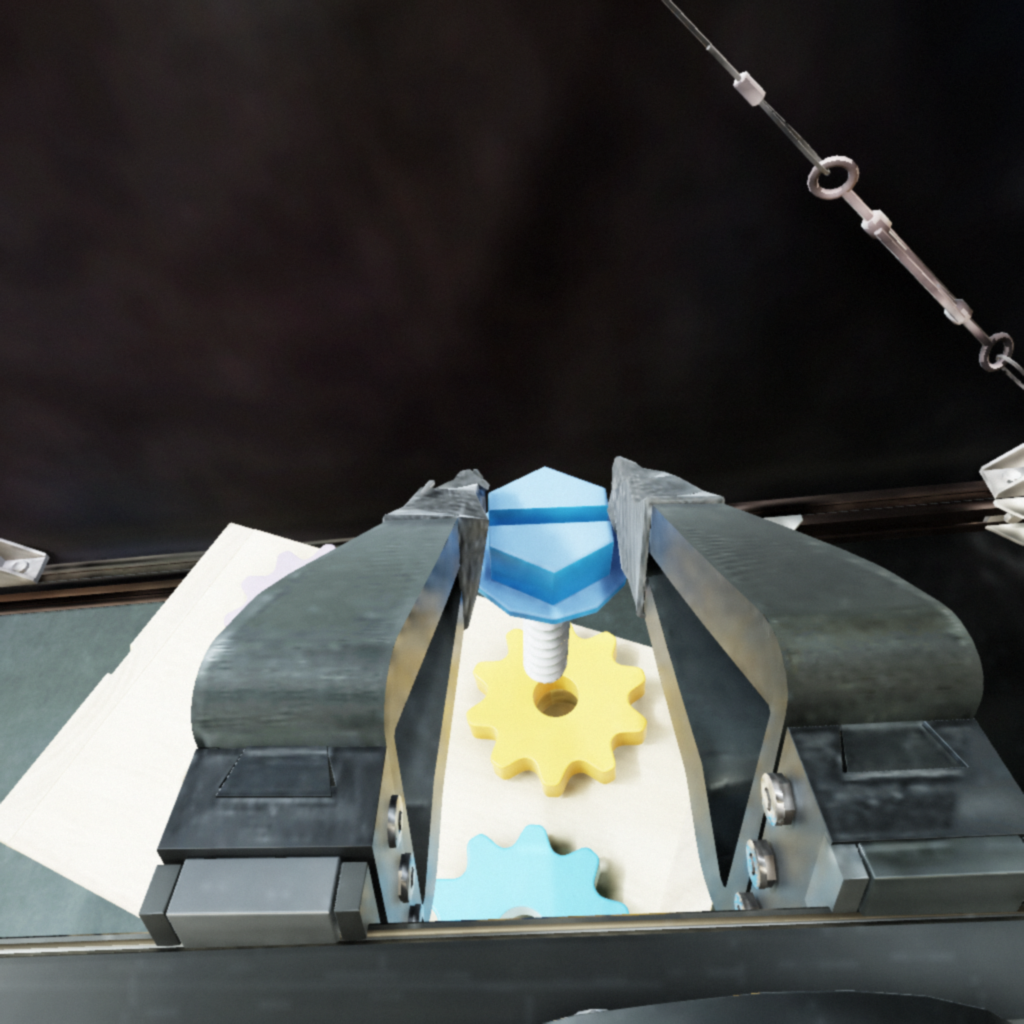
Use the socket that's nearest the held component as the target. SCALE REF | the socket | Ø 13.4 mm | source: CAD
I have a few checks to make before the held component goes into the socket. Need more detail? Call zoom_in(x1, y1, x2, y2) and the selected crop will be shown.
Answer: zoom_in(400, 560, 690, 850)
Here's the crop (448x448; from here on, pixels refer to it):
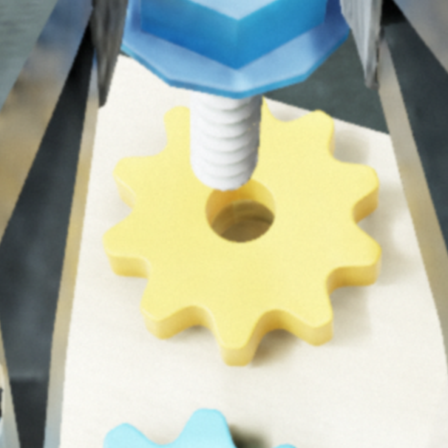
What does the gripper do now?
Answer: Swing the held component's upper end 5° to the left, pivoting on its lower end. Shift the held component 0.15 cm to the right and 0.79 cm away from the viewer. Then guide it straight in.
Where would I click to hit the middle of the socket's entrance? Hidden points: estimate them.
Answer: [240, 209]
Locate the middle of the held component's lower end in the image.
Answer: [224, 160]
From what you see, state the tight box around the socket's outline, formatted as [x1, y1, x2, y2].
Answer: [205, 177, 275, 242]
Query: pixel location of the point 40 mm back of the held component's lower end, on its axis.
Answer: [228, 18]
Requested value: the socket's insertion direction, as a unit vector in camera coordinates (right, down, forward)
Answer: [0.11, 0.65, 0.75]
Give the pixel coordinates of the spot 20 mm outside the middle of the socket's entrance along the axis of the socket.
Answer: [232, 157]
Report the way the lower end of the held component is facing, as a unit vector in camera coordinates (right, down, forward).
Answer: [0.02, 0.65, 0.76]
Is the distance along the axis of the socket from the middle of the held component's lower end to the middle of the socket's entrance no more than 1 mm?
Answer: no
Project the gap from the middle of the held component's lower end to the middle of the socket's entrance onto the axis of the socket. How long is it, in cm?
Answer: 3.33 cm
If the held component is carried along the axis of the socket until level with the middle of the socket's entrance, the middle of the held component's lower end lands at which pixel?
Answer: [238, 248]
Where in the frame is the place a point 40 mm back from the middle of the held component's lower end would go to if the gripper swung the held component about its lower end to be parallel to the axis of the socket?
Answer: [201, 19]
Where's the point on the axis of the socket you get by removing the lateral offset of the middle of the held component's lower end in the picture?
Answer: [227, 118]
